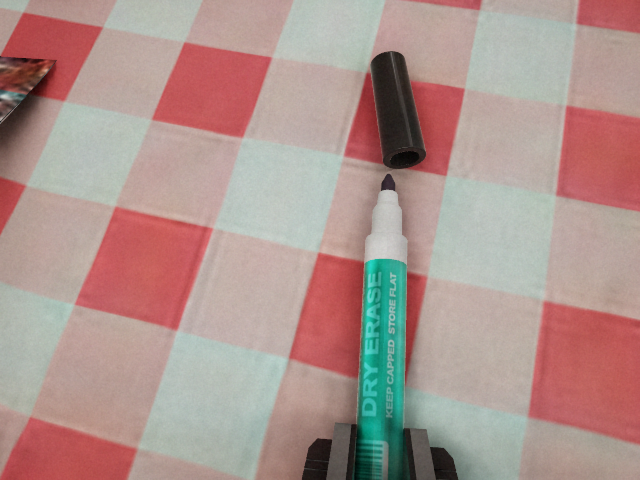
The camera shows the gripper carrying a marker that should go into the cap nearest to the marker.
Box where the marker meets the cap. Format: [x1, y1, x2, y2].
[330, 110, 460, 240]
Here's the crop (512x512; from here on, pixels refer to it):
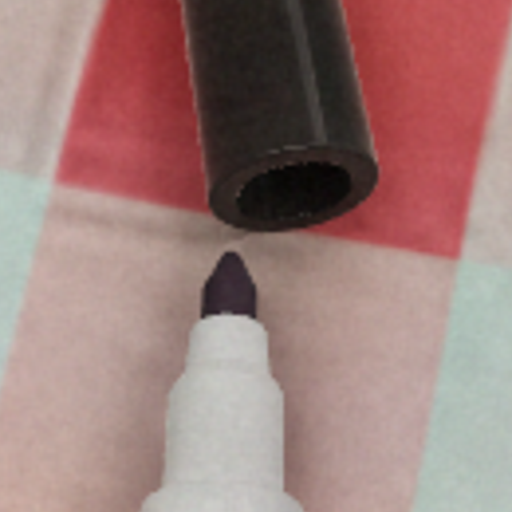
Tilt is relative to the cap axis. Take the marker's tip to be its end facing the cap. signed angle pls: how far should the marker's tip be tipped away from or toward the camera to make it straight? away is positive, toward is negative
-4°
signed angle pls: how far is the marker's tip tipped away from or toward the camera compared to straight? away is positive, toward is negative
+4°
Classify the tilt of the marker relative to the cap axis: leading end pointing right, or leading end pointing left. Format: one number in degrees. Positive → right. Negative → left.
10
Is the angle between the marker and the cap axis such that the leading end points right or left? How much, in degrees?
10° right
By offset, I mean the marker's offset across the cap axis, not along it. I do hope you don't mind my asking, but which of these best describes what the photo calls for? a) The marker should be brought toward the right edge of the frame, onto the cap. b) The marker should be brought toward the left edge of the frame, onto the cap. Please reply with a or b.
a
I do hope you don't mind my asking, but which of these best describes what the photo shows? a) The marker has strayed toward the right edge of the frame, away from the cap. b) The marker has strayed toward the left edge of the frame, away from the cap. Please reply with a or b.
b
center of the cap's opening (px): (293, 192)
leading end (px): (231, 253)
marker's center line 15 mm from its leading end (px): (226, 396)
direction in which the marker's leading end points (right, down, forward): [0.08, -0.92, 0.38]
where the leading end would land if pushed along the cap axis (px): (223, 202)
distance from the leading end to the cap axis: 7 mm
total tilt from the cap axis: 10°
